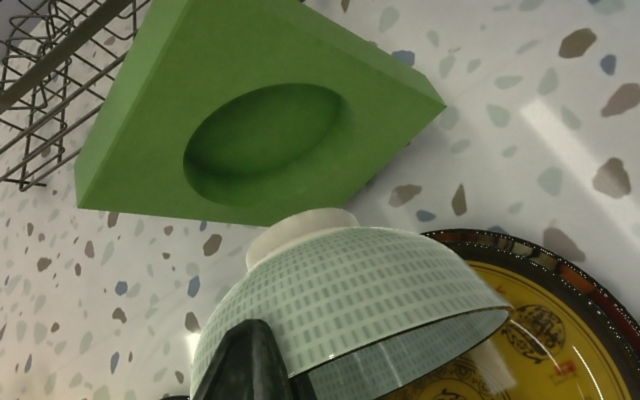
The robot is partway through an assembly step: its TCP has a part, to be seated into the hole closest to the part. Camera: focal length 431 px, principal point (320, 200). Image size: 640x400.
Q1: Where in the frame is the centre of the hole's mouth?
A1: (274, 153)
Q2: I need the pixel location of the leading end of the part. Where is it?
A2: (302, 242)
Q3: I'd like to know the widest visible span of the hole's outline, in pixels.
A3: 180 px
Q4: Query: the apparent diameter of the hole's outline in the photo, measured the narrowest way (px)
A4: 113 px
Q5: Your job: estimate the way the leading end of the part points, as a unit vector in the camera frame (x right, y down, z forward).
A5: [-0.35, -0.78, 0.51]
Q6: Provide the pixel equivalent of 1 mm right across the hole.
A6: 2.2
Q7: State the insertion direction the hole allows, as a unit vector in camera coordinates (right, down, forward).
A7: [-0.35, -0.79, 0.50]
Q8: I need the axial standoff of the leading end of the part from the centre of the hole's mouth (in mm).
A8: 46.2 mm
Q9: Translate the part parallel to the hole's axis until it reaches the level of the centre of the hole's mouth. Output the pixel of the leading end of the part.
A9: (269, 158)
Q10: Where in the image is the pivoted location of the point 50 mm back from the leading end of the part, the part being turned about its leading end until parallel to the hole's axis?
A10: (348, 363)
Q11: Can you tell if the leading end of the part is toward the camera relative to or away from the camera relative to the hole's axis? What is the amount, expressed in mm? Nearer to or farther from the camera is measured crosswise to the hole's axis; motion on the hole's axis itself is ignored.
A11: Away, 1.7 mm
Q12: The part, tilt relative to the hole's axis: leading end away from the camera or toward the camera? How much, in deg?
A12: Away, 1°
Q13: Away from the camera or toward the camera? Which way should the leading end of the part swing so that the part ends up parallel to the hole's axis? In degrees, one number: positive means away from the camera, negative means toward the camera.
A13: -1
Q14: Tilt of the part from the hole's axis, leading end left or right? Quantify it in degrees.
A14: 0°
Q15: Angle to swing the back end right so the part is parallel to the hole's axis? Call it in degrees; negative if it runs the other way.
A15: 0
